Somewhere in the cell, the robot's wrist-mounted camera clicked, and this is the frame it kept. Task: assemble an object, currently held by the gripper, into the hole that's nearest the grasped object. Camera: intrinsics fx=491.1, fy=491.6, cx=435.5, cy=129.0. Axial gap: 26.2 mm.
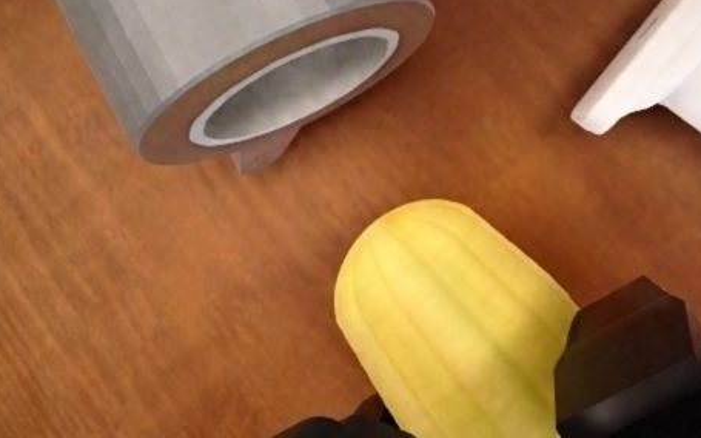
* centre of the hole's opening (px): (302, 90)
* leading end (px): (374, 222)
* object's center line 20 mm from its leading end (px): (447, 313)
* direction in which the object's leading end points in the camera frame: [-0.62, -0.78, -0.02]
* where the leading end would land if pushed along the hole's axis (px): (301, 89)
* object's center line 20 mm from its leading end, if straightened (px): (432, 327)
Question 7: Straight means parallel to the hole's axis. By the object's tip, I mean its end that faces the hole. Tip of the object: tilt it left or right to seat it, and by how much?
Right by 9.8°
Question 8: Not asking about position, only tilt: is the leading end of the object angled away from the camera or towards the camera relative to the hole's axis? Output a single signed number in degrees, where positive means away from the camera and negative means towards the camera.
-3.3
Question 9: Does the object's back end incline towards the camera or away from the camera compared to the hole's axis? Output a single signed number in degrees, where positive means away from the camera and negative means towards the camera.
+3.3
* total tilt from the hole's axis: 10.4°
